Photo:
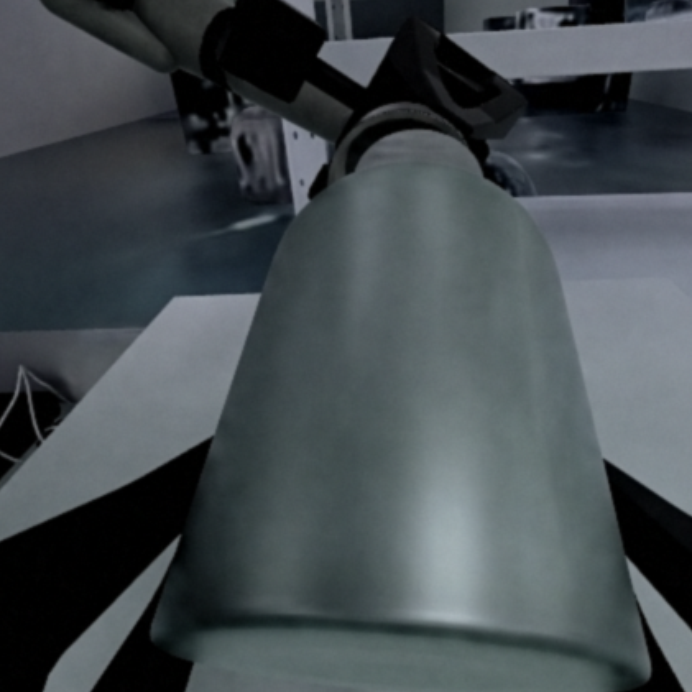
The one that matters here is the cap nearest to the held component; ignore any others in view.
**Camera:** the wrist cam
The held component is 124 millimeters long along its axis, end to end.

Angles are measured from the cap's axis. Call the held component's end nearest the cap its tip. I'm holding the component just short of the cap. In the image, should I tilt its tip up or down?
Down
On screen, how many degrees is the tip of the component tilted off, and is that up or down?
20.1°, up
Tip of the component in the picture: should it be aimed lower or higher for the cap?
lower
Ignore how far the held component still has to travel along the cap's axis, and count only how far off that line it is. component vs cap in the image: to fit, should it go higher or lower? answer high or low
low
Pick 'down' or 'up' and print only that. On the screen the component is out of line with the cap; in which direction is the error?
up
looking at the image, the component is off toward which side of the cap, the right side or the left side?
the right side
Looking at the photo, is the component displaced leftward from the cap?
No
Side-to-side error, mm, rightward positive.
5.2 mm
